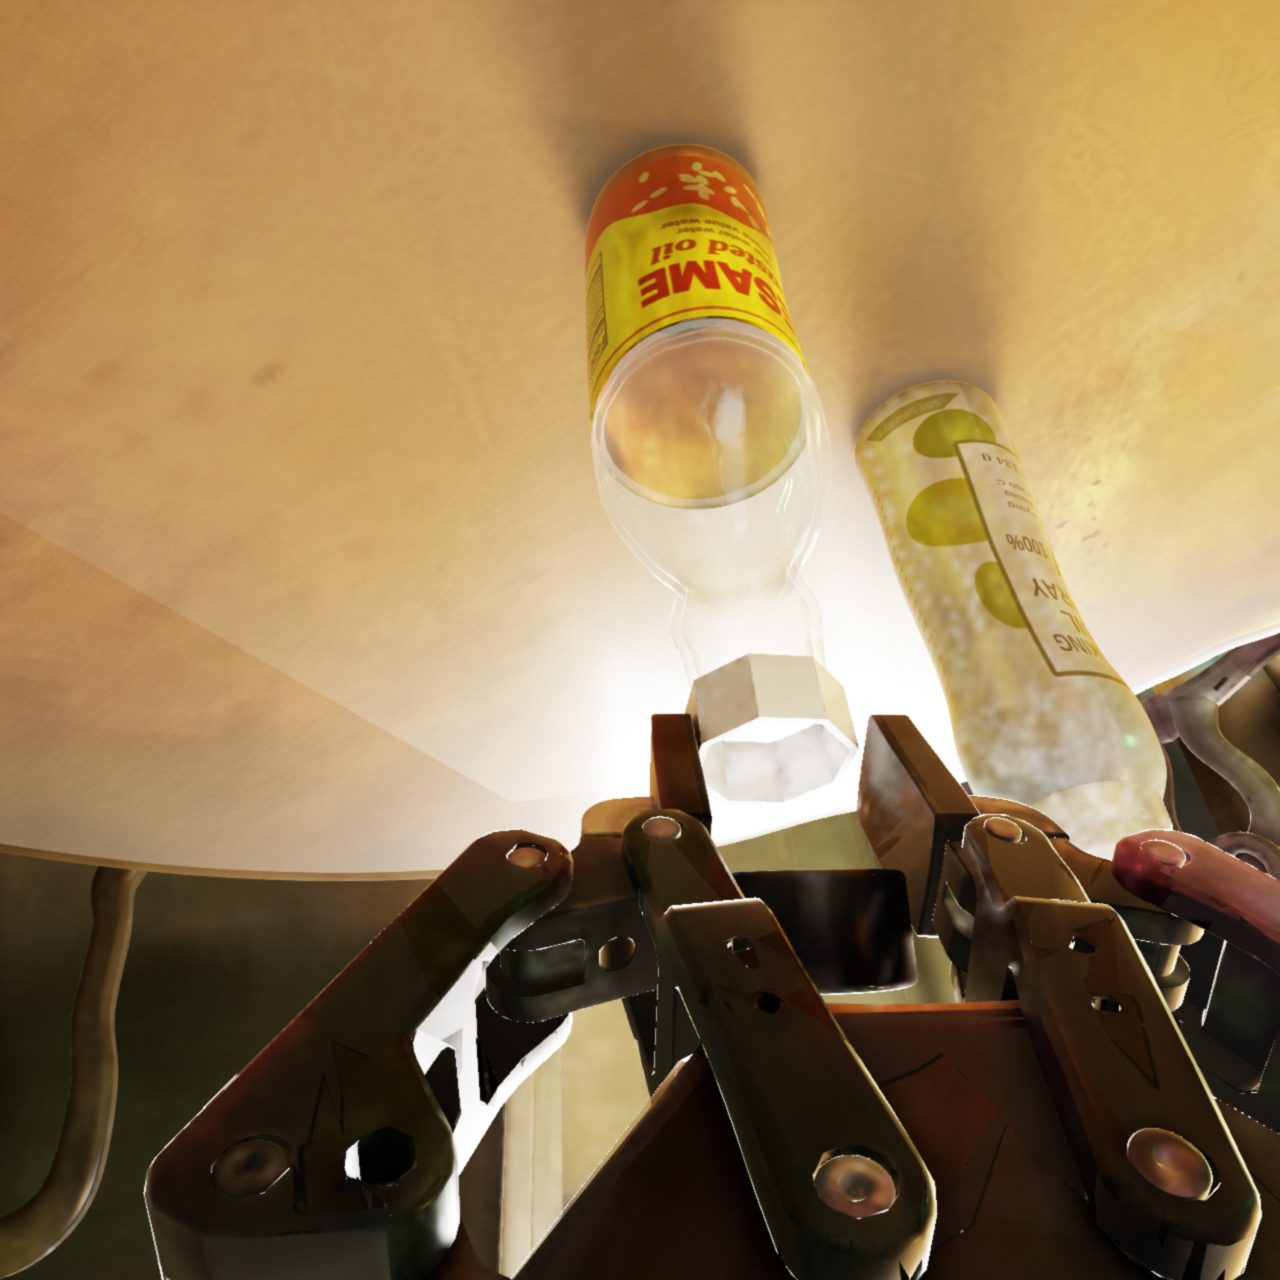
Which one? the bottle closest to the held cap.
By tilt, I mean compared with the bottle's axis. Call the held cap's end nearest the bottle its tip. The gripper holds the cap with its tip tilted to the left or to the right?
The tip is tilted to the right.
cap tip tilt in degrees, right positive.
6
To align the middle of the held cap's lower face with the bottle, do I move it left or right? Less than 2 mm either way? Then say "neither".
neither
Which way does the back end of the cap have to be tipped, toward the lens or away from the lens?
Toward the lens
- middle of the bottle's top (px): (773, 764)
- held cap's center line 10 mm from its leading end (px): (798, 936)
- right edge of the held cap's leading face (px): (906, 869)
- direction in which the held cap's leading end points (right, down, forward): [-0.02, -0.96, 0.28]
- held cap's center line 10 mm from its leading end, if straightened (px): (804, 931)
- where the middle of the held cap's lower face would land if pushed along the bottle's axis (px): (774, 764)
